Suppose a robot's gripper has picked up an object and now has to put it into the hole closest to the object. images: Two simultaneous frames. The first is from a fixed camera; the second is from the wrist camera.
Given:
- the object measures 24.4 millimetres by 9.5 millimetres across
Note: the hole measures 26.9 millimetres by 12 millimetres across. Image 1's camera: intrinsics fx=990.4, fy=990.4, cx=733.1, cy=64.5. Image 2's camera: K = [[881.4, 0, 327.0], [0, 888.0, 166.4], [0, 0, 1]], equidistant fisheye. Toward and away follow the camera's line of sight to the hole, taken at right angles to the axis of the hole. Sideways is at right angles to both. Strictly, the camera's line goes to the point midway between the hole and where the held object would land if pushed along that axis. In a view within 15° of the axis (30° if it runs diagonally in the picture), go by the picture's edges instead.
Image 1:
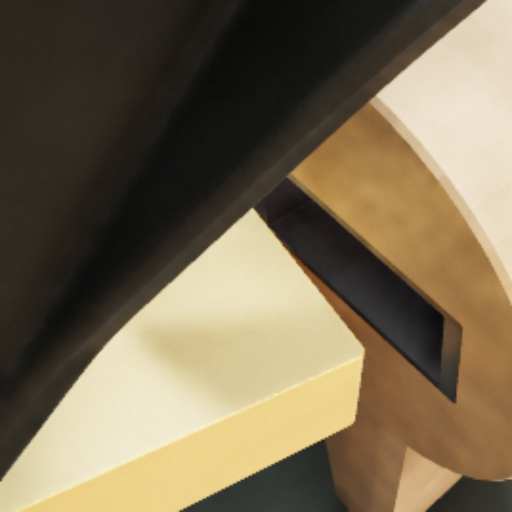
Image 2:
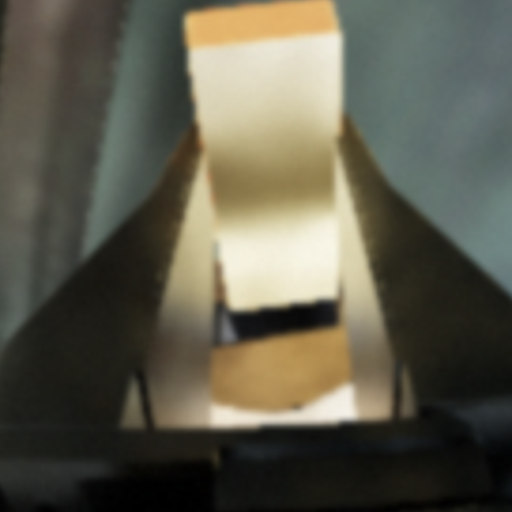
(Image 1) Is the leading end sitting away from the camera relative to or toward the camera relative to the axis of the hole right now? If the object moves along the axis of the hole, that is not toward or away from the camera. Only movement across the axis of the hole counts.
away
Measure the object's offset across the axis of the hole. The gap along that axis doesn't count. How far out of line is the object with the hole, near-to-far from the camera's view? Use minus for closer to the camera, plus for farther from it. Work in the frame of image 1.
+4.2 mm
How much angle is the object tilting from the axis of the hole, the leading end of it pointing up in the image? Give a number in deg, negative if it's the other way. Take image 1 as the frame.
-14
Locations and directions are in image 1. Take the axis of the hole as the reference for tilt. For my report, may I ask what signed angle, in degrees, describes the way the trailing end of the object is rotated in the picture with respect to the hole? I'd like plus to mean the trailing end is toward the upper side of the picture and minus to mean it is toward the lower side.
+14°
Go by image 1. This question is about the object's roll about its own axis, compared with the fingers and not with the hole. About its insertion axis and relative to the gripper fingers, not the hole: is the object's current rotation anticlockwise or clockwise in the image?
anticlockwise
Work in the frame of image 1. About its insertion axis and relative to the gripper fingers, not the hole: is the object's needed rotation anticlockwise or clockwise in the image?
clockwise
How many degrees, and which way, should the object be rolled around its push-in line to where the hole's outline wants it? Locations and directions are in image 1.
5° clockwise.
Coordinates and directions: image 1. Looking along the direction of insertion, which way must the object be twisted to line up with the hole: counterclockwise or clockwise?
clockwise
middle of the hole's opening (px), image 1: (348, 267)
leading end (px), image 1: (300, 305)
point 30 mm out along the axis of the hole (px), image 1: (25, 486)
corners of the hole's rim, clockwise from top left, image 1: (259, 151), (444, 316), (439, 384), (268, 226)
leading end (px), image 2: (281, 287)
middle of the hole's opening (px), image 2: (278, 314)
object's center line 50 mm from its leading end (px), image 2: (269, 131)
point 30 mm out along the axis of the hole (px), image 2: (245, 216)
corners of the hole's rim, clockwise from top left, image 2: (222, 304), (335, 285), (339, 324), (220, 343)
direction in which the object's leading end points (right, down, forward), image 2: [0.00, 0.66, 0.75]
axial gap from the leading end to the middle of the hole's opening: 4.4 mm
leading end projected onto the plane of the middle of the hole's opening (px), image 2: (286, 300)
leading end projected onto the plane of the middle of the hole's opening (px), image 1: (338, 279)
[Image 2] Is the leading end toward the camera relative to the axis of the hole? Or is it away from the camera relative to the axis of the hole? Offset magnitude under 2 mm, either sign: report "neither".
away
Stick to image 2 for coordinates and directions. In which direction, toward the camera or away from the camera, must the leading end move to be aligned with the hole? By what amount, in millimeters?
toward, 3.4 mm
